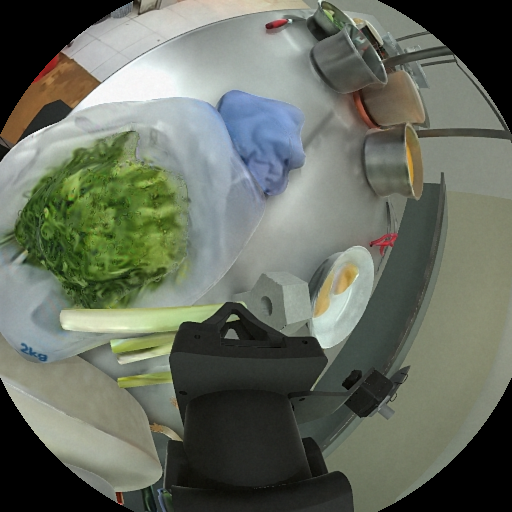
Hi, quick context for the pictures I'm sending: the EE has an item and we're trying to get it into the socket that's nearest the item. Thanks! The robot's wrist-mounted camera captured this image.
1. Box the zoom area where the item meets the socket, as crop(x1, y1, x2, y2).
crop(160, 220, 310, 370)
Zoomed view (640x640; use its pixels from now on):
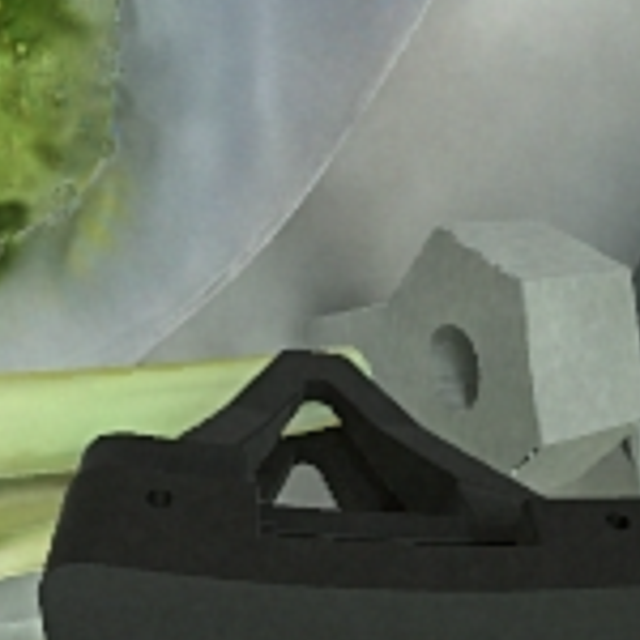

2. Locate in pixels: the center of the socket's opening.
[452, 368]

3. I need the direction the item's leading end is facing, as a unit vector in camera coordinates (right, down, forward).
[0.87, 0.00, 0.49]

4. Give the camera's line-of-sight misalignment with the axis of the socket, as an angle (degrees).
57.2

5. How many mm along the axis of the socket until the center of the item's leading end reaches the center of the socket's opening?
25.6 mm

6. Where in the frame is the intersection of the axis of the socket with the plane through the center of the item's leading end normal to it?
[356, 382]

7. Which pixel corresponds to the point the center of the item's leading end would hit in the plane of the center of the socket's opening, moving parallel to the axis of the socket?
[458, 369]
